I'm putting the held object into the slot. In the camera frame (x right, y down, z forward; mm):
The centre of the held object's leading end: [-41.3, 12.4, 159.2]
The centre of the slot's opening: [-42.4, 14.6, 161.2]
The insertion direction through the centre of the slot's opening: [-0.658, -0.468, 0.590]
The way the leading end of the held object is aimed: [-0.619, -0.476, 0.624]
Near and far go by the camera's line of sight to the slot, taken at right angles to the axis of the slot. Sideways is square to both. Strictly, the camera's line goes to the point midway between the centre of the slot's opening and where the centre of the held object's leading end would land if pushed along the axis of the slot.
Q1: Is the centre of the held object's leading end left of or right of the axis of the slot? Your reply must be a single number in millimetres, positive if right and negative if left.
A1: 1.7
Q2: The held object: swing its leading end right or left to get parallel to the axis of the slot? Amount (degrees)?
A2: Left, 2°
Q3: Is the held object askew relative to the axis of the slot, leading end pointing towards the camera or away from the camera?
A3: Away
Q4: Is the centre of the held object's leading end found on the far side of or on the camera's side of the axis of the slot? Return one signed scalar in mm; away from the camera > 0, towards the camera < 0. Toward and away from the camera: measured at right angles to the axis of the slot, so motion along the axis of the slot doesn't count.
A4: -2.5
